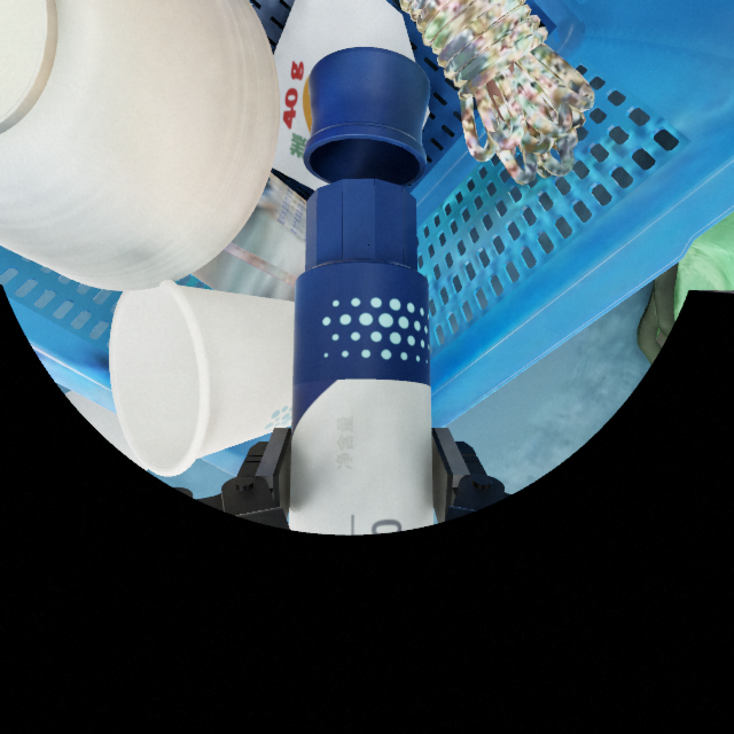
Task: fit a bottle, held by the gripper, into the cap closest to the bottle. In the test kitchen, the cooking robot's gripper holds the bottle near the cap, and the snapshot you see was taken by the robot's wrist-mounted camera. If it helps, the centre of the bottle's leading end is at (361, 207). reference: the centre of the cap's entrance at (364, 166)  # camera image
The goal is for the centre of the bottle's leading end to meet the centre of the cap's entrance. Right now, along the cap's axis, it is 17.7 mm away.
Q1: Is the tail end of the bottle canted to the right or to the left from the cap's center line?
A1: right
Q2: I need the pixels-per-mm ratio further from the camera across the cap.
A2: 1.2
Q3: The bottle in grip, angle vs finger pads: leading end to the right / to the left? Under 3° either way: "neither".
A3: neither
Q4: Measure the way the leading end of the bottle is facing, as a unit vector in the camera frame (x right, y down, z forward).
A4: [0.00, -0.99, 0.16]
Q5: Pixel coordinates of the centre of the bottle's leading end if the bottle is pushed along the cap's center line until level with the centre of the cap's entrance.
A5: (364, 161)
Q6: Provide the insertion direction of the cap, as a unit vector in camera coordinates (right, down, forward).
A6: [0.06, -1.00, 0.04]
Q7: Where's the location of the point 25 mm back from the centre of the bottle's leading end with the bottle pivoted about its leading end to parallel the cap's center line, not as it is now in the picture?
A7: (357, 272)
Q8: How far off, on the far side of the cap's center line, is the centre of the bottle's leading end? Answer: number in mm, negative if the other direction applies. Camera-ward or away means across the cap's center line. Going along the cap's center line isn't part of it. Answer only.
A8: -4.5
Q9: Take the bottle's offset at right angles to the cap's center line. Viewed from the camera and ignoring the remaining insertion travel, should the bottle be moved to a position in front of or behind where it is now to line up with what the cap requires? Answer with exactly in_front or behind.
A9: behind
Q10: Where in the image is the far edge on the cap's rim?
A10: (363, 189)
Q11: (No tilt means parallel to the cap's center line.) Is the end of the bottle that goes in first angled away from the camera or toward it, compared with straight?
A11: away
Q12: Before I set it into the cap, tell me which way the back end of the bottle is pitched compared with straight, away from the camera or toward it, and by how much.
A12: Toward the camera by 7°
